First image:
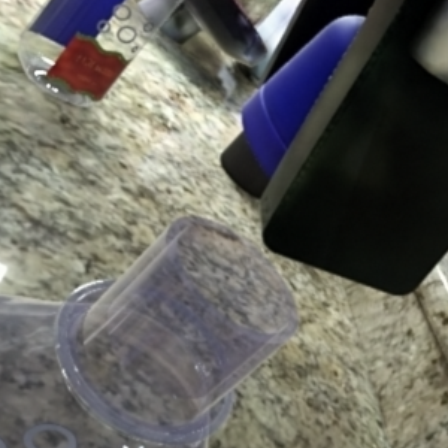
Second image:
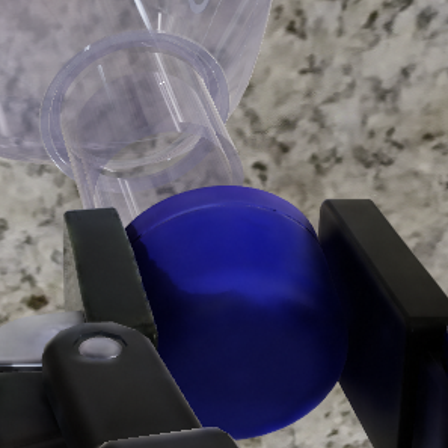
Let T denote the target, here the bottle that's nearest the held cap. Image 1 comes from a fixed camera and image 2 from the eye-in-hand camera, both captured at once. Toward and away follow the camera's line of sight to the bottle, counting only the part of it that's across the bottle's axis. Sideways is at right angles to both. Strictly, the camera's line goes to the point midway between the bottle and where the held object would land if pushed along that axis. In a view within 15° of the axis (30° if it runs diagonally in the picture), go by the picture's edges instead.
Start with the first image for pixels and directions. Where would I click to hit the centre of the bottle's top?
(237, 277)
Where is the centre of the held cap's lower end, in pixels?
(321, 183)
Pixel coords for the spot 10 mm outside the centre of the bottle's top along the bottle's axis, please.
(280, 235)
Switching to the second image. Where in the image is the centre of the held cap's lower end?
(211, 270)
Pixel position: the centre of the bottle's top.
(163, 189)
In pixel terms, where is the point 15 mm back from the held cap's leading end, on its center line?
(232, 347)
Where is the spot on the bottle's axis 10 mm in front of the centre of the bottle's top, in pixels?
(179, 230)
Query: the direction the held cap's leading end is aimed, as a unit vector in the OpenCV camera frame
[-0.05, -0.57, 0.82]
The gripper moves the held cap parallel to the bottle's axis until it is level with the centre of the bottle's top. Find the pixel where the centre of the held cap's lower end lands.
(178, 186)
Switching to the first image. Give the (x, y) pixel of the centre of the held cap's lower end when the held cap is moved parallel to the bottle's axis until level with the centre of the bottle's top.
(235, 267)
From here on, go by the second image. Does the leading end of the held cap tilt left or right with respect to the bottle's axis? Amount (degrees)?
4° right
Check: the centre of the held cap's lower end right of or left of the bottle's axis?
right
